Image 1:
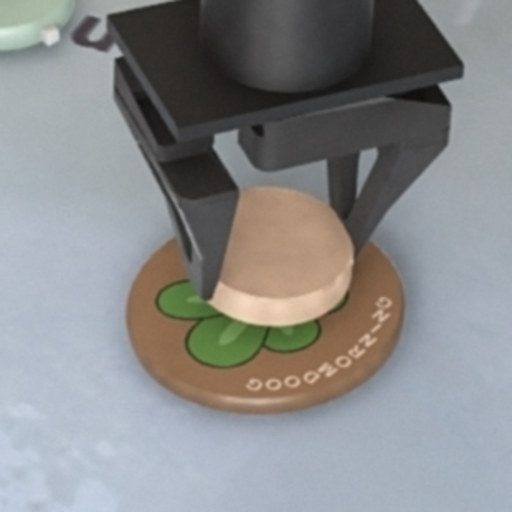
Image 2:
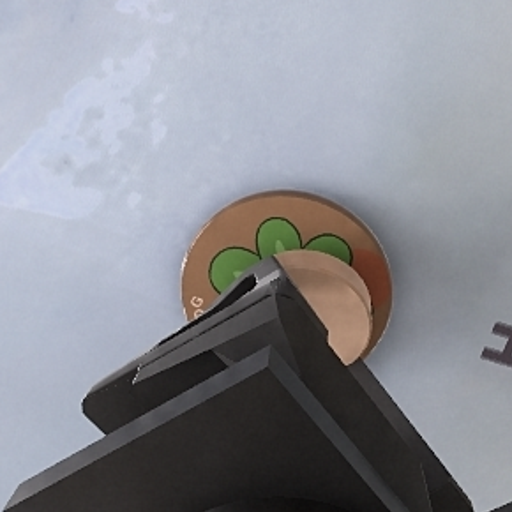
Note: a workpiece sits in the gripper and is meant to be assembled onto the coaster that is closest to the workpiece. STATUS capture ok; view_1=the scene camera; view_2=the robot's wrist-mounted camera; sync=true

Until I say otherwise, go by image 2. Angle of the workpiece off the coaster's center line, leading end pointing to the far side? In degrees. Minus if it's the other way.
-7
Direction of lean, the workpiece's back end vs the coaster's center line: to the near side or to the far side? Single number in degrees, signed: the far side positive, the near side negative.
7
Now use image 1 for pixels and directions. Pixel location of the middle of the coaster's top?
(265,301)
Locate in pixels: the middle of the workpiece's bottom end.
(270,270)
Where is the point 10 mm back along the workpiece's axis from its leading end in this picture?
(272,250)
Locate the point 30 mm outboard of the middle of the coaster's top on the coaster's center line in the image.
(261,238)
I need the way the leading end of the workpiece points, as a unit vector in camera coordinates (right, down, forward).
[-0.12, 0.73, 0.67]
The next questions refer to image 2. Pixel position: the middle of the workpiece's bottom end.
(306,304)
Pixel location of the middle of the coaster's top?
(285,297)
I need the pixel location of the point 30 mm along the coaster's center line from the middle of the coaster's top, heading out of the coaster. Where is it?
(275,336)
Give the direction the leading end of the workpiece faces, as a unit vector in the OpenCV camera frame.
[0.07, -0.35, 0.93]
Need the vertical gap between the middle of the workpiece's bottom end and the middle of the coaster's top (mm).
5.8 mm
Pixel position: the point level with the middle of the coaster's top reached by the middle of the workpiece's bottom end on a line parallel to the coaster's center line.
(307,297)
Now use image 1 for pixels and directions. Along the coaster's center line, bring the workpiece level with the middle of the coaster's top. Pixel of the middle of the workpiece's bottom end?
(270,282)
